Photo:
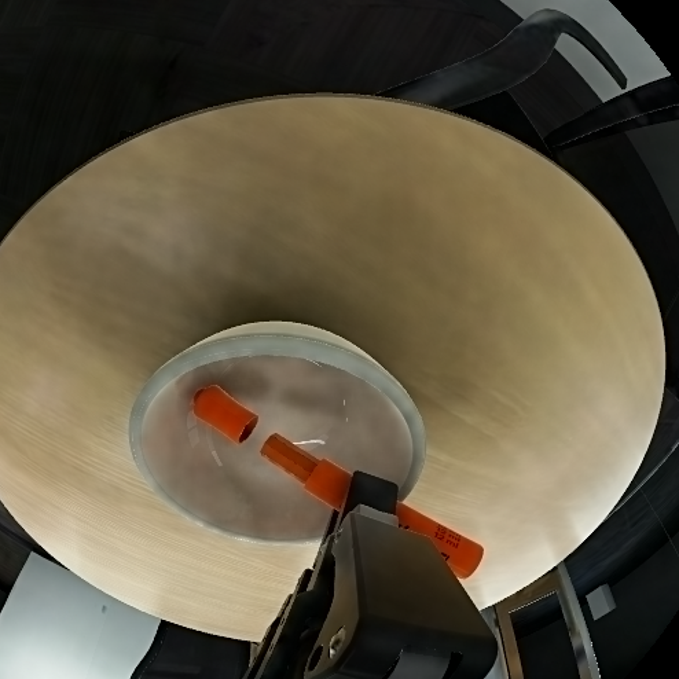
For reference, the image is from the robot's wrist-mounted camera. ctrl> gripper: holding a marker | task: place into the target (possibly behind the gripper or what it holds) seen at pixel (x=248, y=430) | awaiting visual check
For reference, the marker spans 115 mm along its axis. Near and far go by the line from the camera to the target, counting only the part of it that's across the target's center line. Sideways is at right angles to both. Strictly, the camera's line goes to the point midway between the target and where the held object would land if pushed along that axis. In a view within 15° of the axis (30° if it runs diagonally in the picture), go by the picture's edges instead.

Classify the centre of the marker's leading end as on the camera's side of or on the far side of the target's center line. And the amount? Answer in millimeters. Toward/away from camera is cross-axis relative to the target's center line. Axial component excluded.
Hard to tell from this view: probably between 1 mm to the far side and 13 mm to the far side. I'd look again from closer, or from another side.
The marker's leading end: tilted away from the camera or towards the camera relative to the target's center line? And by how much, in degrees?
7° away
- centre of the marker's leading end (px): [268, 444]
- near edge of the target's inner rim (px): [244, 427]
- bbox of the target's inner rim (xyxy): [238, 417, 257, 442]
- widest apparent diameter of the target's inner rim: 30 px
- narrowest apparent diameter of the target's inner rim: 8 px
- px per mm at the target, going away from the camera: 0.5
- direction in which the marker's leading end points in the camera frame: [-0.79, -0.43, 0.44]
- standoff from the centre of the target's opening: 12 mm
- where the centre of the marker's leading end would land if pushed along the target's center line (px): [249, 431]
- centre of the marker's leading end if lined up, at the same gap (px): [267, 443]
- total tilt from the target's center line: 7°
